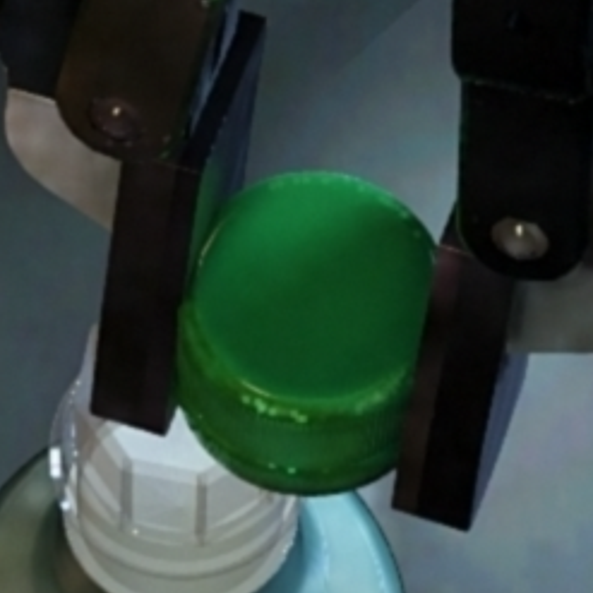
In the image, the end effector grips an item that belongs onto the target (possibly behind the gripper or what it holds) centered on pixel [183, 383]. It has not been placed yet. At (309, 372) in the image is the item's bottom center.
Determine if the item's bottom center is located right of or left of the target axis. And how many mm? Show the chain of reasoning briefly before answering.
Bottom at (309, 372), target at (183, 383)
Gap along the axis ≈ 6.9 mm
Pushed straight on, it lands at (307, 400)
Its miss has a component of 124.6 px right
Scale that way ≈ 10.65 px/mm
Offset = 124.6 / 10.65 = 11.7 mm
Answer: right, 11.7 mm

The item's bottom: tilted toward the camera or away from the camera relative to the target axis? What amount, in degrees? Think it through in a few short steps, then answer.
If it were straight, the item would be seen about 22° from end-on
It's seen about 22° from end-on
Its upper end leans 22 - 22 = 0°
Answer: 0°

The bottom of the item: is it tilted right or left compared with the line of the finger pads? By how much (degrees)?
left, 1°

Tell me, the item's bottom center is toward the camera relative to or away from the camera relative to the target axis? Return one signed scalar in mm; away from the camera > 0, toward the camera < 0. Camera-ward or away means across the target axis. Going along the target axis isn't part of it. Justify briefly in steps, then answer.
Bottom at (309, 372), target at (183, 383)
Gap along the axis ≈ 6.9 mm
Pushed straight on, it lands at (307, 400)
Its miss has a component of 10.5 px toward the camera
Scale that way ≈ 9.86 px/mm
Offset = 10.5 / 9.86 = 1.1 mm
Answer: -1.1
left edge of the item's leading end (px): (173, 366)
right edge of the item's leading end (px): (444, 379)
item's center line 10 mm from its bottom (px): (311, 331)
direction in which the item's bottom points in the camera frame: [0.00, 0.37, 0.93]
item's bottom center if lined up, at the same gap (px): (184, 356)
